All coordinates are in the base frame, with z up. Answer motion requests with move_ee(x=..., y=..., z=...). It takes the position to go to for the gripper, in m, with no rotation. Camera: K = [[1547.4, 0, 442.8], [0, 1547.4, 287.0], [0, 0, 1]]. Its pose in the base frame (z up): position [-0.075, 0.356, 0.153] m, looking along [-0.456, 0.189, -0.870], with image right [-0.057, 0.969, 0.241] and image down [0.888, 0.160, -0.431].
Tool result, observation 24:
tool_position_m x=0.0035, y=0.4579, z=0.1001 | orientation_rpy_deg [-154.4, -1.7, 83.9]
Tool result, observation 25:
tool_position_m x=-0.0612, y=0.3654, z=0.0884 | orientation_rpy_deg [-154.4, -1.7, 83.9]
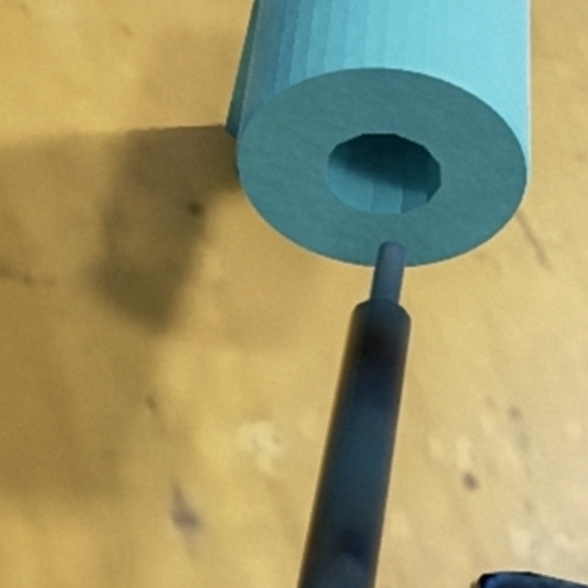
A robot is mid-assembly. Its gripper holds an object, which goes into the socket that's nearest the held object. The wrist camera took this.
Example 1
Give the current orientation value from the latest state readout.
[-154.4, -1.7, 83.9]

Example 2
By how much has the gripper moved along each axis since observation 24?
x=-0.0647, y=-0.0925, z=-0.0117

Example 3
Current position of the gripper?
x=-0.0612, y=0.3654, z=0.0884

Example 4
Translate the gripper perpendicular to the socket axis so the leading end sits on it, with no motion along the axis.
move_ee(x=-0.0620, y=0.3636, z=0.0917)
